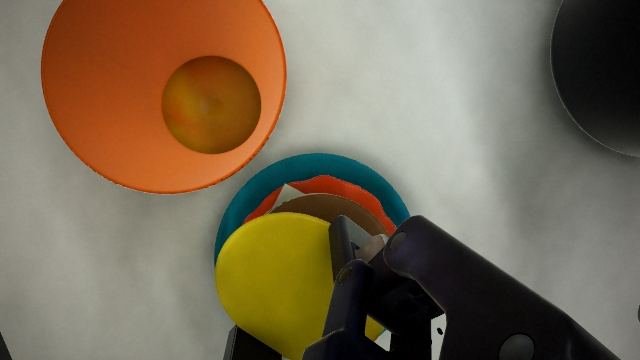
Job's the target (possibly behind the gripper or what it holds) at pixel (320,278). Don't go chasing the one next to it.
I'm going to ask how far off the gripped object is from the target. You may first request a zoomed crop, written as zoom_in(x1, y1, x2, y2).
zoom_in(90, 10, 440, 360)
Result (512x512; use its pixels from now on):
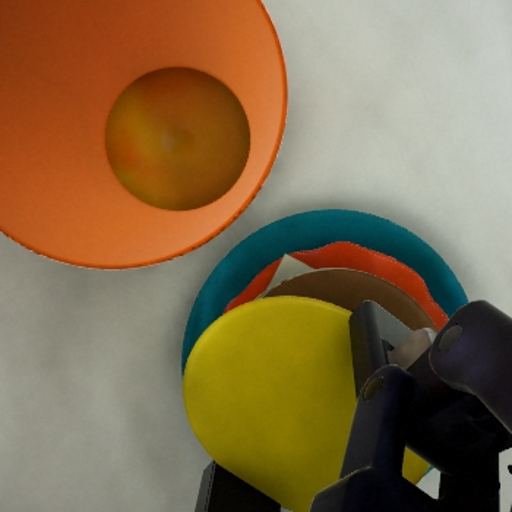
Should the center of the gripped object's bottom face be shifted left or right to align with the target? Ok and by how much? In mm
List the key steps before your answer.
Leading end at (310, 409), target at (337, 392)
Gap along the axis ≈ 16.4 mm
Pushed straight on, it lands at (309, 393)
Its miss has a component of 27.4 px left
Scale that way ≈ 3.55 px/mm
Offset = 27.4 / 3.55 = 7.7 mm
=> right, 7.7 mm
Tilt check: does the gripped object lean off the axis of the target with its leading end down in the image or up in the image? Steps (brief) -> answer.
Leading end at (310, 409)
10 mm back along its center line: (310, 431)
If it were straight, that would be at (310, 421)
The difference has a component of 11.2 px down in the image
At about 4.09 px/mm, that's 11.2 / 4.09 = 2.7 mm
Its back end leans asin(2.7 / 10) = 16° that way, so its leading end points up in the image
=> up
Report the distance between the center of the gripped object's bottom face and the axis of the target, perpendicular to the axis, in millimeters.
7.7 mm
